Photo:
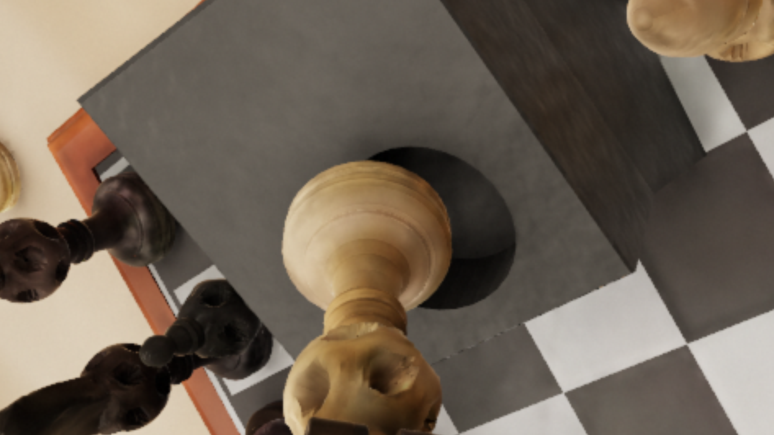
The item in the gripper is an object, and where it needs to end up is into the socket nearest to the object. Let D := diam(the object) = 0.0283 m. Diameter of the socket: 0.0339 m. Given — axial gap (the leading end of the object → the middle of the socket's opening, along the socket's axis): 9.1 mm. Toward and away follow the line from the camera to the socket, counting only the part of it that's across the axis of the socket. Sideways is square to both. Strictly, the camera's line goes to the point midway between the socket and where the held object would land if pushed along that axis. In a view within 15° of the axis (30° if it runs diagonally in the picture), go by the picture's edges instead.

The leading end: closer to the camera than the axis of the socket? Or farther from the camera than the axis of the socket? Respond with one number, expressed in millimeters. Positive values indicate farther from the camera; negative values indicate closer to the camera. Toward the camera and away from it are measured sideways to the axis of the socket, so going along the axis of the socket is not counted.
0.0
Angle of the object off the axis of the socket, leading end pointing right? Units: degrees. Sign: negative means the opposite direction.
-17
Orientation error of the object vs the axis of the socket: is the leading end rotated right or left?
left
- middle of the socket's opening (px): (425, 231)
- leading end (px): (368, 230)
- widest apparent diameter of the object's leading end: 164 px
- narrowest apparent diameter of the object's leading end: 138 px
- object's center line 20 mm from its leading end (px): (365, 298)
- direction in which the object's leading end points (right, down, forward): [-0.09, -0.50, 0.86]
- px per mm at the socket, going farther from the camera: 4.5
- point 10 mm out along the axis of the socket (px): (407, 259)
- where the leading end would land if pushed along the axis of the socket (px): (386, 205)
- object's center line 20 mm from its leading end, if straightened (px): (323, 292)
